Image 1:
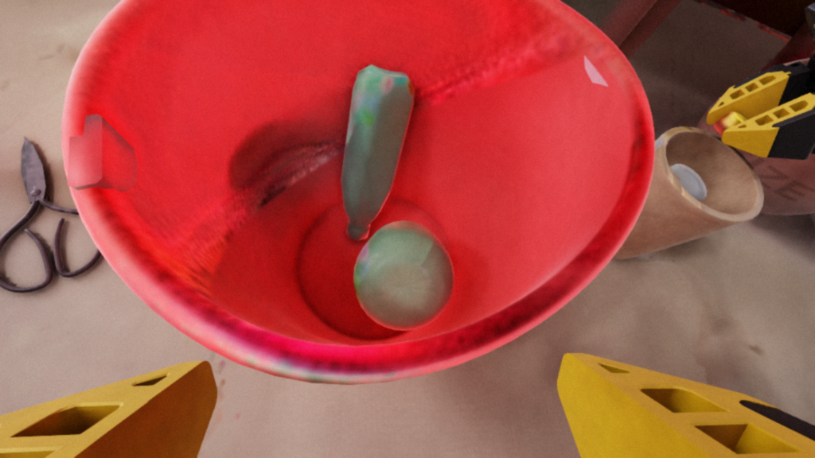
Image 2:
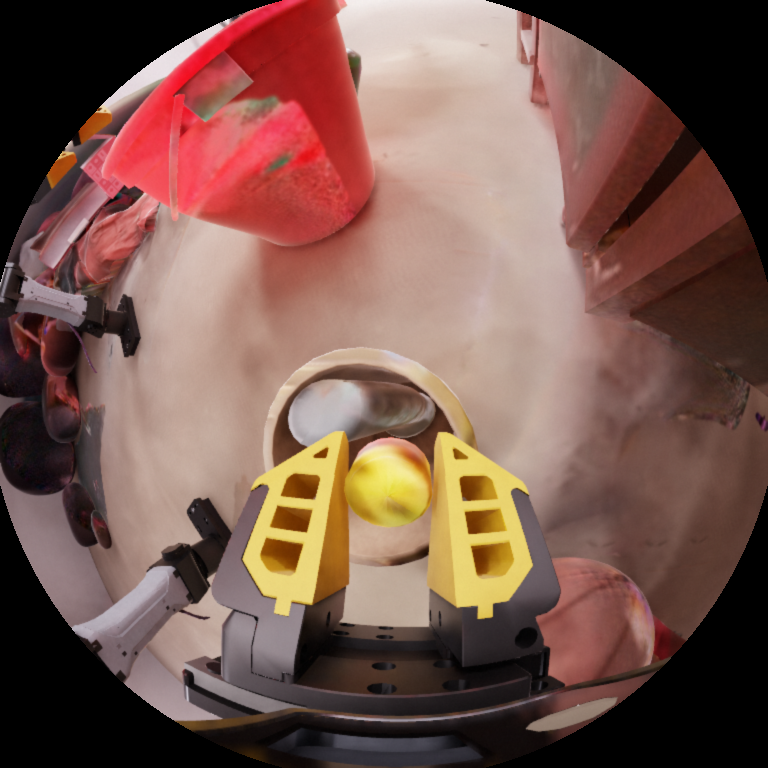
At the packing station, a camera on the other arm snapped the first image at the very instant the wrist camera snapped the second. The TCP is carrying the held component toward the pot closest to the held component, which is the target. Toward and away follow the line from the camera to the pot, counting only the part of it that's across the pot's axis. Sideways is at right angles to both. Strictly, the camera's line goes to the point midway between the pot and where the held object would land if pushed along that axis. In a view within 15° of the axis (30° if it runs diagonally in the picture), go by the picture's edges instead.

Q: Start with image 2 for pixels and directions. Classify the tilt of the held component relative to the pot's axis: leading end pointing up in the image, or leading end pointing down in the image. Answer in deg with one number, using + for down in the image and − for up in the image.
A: -8
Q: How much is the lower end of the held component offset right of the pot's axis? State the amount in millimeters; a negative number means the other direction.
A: 27.2
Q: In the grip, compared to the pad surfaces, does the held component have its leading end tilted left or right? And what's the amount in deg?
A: right, 4°
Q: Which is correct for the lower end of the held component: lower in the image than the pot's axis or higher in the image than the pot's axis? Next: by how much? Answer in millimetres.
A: higher, 10.1 mm
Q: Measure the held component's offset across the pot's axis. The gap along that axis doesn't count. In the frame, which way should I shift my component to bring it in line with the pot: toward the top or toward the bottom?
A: bottom
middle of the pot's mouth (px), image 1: (711, 170)
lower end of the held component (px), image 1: (725, 132)
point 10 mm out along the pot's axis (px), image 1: (721, 165)
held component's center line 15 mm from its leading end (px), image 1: (741, 122)
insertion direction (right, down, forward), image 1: [-0.16, 0.40, 0.90]
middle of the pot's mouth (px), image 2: (354, 470)
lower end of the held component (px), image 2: (391, 473)
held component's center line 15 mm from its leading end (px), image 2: (387, 493)
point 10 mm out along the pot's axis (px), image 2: (347, 475)
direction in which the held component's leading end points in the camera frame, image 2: [0.11, -0.15, 0.98]
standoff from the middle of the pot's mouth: 28.6 mm
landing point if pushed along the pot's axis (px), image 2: (405, 455)
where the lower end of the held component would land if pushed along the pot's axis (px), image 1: (699, 149)
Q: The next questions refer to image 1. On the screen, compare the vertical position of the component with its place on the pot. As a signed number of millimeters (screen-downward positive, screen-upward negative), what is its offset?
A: -27.0 mm
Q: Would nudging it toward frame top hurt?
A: Yes
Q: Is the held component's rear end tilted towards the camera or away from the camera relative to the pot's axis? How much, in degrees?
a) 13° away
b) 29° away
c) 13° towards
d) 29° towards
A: a
